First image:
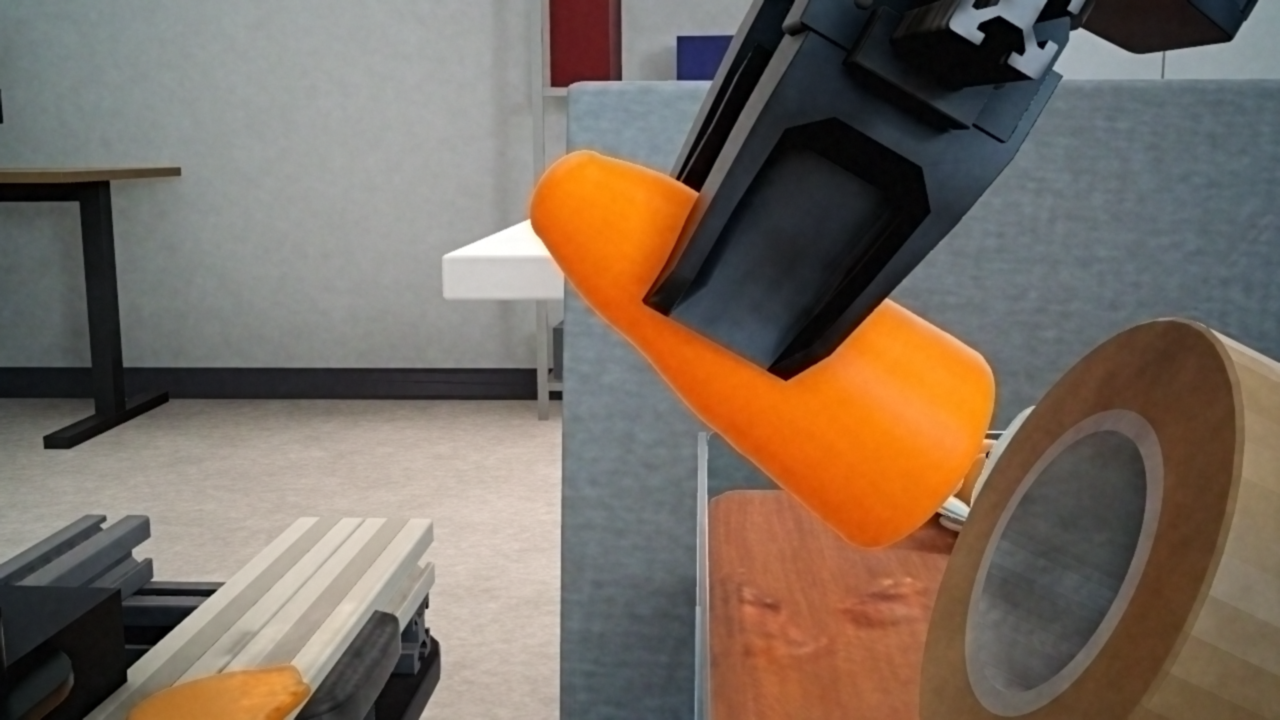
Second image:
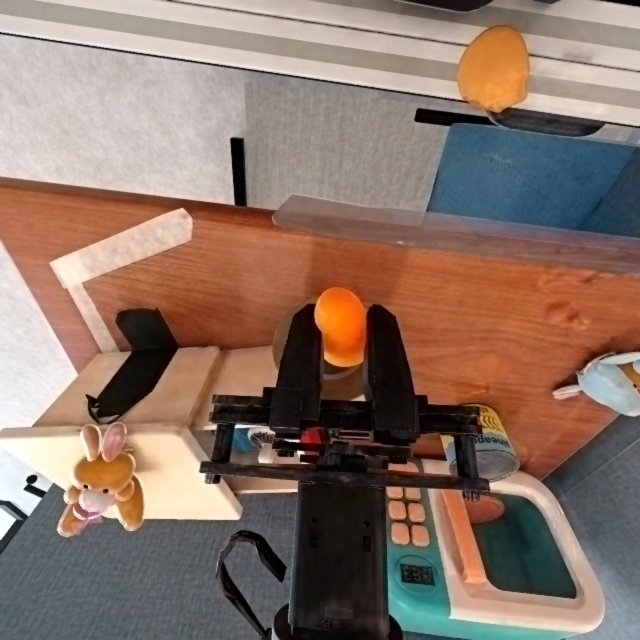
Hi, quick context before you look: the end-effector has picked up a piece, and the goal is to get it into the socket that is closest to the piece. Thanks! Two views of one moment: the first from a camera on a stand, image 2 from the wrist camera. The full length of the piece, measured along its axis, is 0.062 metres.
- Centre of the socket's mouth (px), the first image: [1055, 556]
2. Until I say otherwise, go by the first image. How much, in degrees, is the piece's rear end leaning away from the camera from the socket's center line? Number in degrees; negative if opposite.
-10
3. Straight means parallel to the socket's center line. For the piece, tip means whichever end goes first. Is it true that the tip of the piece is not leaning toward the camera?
Yes
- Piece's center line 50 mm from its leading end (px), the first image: [611, 251]
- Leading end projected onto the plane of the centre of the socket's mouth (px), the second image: [343, 352]
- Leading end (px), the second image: [346, 339]
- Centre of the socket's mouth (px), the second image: [329, 345]
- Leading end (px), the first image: [918, 450]
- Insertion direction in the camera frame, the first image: [0.90, 0.43, 0.09]
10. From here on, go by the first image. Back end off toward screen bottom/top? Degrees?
Toward screen top, 7°
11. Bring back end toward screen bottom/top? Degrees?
Toward screen bottom, 7°
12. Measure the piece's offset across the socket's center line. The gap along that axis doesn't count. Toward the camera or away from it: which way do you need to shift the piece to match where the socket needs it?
Toward
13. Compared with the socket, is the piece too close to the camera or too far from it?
Too far
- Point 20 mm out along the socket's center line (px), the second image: [331, 331]
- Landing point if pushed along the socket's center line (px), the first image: [1048, 512]
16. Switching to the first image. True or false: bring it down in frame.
True
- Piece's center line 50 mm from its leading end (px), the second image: [335, 305]
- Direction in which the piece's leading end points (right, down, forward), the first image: [0.82, 0.51, 0.26]
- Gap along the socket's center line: 2.0 cm
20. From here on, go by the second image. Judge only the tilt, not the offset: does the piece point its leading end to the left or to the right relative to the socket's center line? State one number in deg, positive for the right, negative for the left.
8
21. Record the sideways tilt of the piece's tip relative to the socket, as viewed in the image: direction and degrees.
Right, 8°
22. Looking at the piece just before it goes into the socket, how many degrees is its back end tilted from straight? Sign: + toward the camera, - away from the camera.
+9°
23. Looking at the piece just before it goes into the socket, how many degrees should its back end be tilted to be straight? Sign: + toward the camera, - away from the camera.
-9°
